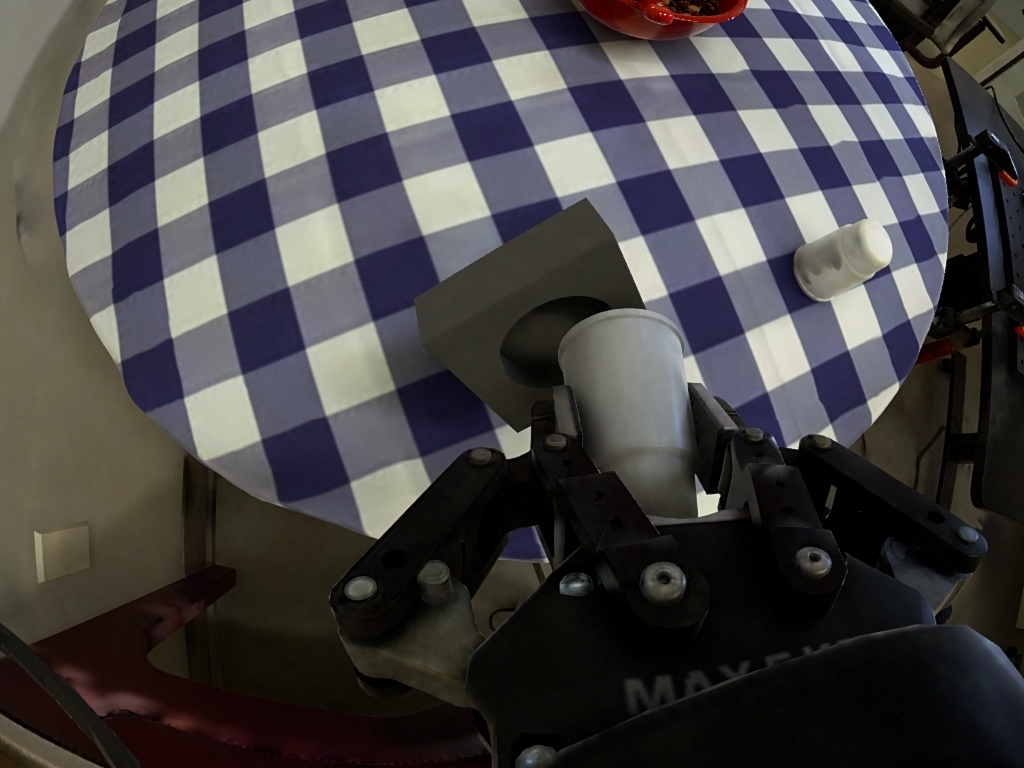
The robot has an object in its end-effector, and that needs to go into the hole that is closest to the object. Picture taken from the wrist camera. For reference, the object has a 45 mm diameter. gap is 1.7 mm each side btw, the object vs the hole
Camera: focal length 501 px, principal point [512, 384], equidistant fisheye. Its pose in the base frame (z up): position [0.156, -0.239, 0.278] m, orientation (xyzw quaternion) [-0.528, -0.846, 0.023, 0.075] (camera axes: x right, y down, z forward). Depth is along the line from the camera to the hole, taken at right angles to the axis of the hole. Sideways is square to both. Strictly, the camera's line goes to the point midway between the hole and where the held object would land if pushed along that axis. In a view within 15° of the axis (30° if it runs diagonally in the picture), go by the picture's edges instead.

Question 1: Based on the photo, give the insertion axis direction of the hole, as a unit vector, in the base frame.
[-0.65, -0.52, -0.55]
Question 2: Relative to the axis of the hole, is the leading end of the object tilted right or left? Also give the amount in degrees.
Right, 16°
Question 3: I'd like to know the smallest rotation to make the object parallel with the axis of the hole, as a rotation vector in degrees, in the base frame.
[-4, -9, 13]
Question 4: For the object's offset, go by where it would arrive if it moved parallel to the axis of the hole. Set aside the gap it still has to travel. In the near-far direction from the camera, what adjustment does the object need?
Move it farther from the camera.
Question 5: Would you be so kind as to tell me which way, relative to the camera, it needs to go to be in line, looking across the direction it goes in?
Away from the camera
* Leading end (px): [621, 351]
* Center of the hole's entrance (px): [561, 345]
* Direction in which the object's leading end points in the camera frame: [0.01, -0.82, 0.57]
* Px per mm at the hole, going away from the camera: 1.7
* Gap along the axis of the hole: 16 mm
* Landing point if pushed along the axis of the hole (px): [604, 321]
